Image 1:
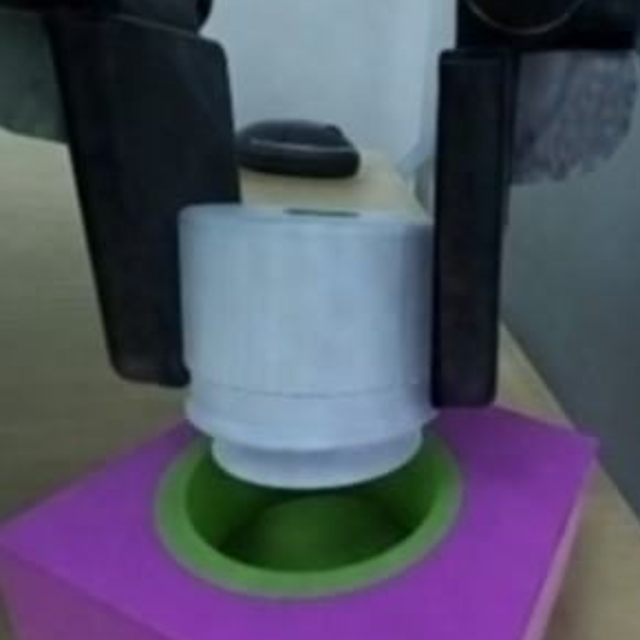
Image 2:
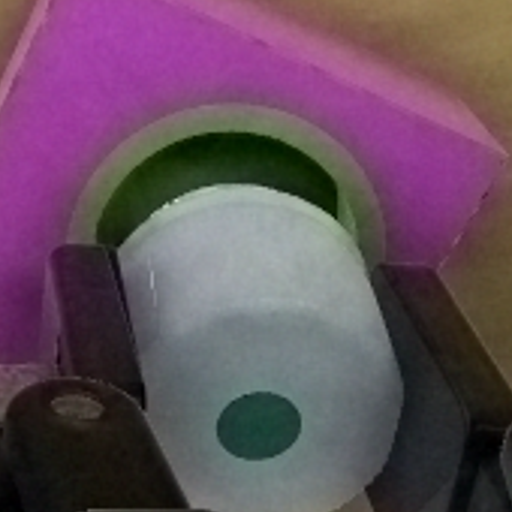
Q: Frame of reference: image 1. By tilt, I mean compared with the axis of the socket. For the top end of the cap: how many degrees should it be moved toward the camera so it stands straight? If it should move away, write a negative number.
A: +11°
